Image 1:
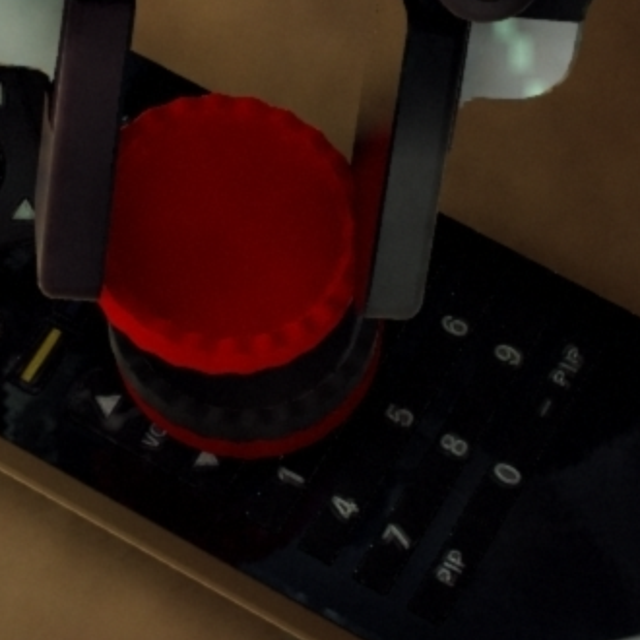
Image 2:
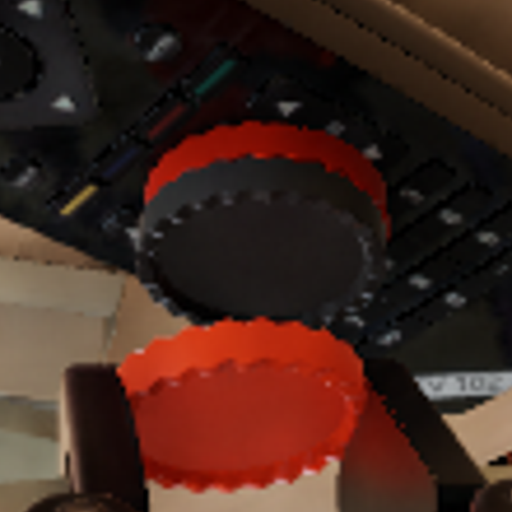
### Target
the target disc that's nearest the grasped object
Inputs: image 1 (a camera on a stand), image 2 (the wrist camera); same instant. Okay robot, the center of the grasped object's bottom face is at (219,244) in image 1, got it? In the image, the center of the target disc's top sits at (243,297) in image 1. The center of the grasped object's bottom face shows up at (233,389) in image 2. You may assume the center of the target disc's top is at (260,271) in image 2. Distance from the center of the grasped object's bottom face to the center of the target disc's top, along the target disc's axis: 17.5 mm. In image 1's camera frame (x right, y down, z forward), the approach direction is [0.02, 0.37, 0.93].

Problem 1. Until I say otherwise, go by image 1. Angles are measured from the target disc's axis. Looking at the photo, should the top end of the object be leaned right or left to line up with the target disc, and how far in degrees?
Left, 7°
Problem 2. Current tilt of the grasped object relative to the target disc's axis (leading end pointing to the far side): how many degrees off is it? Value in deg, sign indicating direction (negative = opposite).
-1
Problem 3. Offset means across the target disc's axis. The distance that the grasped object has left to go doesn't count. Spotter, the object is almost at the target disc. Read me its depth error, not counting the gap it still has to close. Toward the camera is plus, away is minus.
+1 mm
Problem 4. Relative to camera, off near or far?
Near
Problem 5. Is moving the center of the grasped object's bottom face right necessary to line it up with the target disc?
Yes
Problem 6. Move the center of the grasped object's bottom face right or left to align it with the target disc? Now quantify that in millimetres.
Right, 3 mm
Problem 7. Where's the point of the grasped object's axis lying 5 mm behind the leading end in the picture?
(225,226)
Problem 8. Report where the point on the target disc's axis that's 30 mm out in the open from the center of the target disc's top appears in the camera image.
(248,190)
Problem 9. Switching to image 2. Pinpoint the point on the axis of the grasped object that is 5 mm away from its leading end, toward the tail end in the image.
(237,425)
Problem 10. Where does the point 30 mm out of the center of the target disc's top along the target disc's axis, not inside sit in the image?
(257,478)
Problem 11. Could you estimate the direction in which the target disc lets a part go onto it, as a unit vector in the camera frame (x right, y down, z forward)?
[0.11, -0.82, 0.57]
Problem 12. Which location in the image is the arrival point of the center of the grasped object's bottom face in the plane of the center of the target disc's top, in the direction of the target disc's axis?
(236,274)
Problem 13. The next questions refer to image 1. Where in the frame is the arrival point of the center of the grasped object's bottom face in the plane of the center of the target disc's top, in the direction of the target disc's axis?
(217,305)
